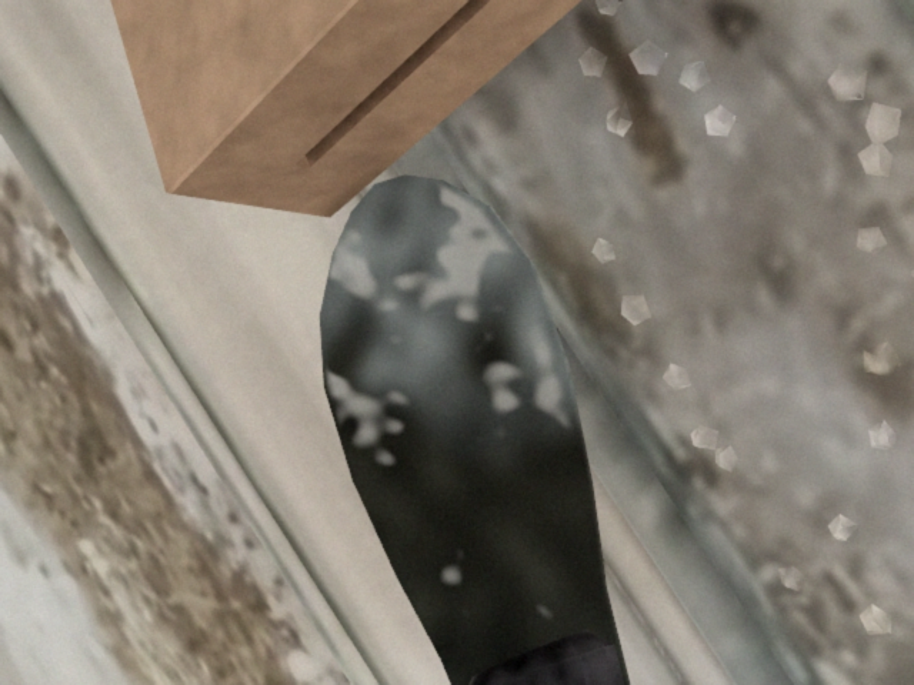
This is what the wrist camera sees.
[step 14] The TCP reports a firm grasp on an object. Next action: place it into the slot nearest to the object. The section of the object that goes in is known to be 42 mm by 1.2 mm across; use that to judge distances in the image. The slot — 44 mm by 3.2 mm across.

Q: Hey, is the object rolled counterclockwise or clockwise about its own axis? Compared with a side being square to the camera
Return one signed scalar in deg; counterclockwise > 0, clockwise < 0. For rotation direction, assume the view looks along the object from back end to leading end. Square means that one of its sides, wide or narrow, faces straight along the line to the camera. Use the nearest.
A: +29
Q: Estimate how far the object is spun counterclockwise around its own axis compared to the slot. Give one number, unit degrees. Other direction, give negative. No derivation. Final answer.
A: -11
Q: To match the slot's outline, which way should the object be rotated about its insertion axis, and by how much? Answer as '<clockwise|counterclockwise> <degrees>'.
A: counterclockwise 11
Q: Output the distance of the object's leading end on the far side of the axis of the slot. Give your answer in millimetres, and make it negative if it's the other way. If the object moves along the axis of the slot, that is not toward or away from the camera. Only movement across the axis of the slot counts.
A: +22
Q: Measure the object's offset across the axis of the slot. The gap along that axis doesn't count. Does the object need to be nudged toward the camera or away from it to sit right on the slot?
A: Toward it
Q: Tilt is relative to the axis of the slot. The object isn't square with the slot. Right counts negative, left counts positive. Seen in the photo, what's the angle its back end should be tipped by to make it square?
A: -2°
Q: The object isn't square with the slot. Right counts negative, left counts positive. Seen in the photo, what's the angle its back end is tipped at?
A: 2°
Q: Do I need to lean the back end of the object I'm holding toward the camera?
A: No.
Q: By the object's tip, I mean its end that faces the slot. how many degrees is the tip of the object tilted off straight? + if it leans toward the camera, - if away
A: -5°
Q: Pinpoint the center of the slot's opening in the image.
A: x=388, y=85
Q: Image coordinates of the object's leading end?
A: x=376, y=184
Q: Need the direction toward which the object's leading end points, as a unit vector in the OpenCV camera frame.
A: [-0.29, -0.87, 0.40]
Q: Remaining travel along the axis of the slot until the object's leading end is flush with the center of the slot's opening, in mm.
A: 3 mm
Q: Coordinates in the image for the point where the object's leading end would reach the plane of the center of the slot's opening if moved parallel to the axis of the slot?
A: x=371, y=168
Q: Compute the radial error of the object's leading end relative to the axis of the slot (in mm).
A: 23
